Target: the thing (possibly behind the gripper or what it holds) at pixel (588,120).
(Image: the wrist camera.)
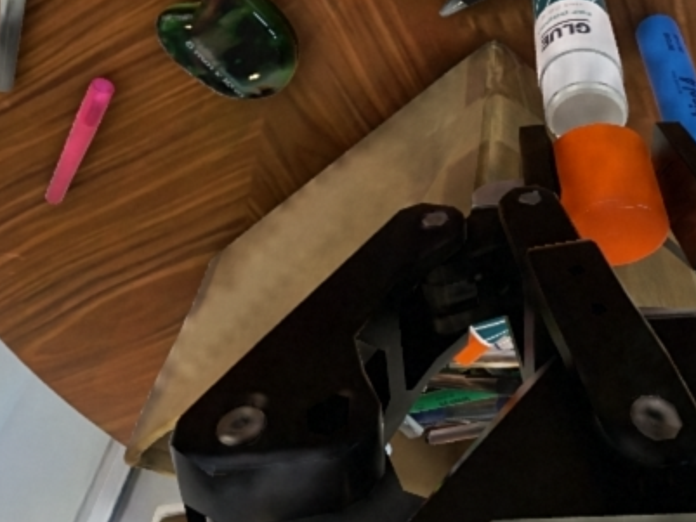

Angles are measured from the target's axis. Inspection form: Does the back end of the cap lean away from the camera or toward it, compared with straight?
The back end leans 6° away from the camera.

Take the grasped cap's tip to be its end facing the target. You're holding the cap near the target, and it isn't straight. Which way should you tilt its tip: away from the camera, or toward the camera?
away

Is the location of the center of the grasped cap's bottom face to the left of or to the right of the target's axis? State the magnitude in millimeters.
1 mm right

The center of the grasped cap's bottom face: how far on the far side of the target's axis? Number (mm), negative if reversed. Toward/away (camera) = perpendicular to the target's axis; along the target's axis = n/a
-2

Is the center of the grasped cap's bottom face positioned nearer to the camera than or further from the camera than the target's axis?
Nearer
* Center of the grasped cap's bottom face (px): [596, 157]
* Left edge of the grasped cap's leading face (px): [545, 166]
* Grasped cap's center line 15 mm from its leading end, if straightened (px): [602, 199]
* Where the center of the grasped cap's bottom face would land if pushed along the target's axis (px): [589, 116]
